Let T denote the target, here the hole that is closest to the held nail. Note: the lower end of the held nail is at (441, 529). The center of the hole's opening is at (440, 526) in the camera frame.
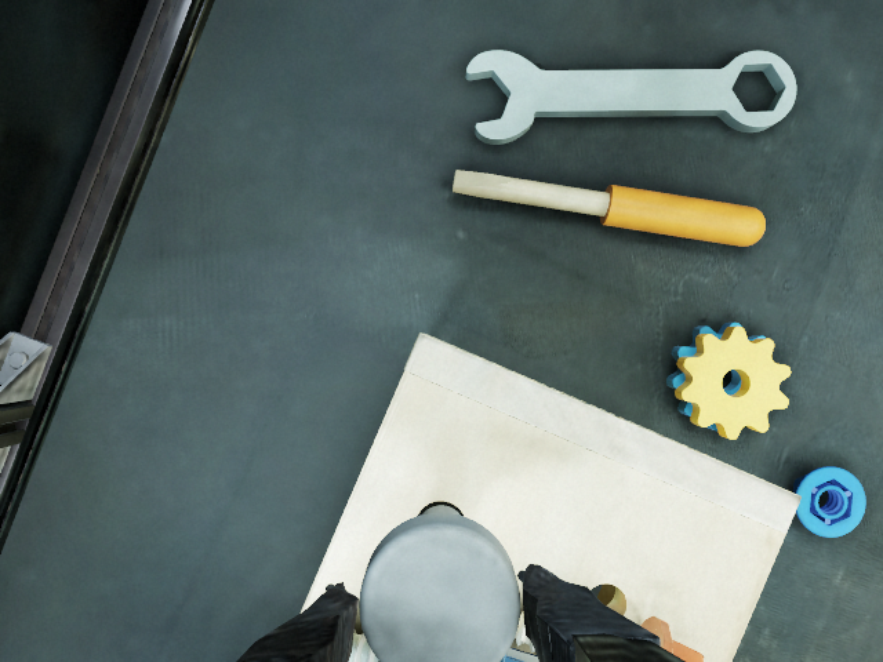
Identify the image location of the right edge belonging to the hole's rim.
(466, 526)
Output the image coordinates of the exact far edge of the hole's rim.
(441, 552)
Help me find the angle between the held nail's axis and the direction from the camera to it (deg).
16°
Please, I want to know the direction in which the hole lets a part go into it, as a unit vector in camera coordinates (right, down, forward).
[-0.01, 0.00, 1.00]
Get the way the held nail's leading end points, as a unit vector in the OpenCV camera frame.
[0.00, 0.04, 1.00]
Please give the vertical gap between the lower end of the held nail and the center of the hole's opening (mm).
7.7 mm
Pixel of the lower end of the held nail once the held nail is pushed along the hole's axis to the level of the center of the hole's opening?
(440, 521)
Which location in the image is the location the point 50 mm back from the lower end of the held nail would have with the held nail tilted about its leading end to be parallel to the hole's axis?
(442, 607)
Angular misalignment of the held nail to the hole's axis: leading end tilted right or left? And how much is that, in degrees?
right, 1°
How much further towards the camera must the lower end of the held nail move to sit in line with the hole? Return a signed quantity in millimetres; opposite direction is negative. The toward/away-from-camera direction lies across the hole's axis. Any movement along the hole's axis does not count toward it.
-1.6
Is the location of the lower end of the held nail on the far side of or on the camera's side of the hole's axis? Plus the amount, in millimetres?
camera's side, 1.6 mm
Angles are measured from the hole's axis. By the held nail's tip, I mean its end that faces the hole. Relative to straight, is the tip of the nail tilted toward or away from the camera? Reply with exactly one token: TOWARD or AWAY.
AWAY
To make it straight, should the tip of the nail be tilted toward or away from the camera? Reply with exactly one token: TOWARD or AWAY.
TOWARD
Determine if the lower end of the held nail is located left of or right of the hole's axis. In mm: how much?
right, 0.1 mm
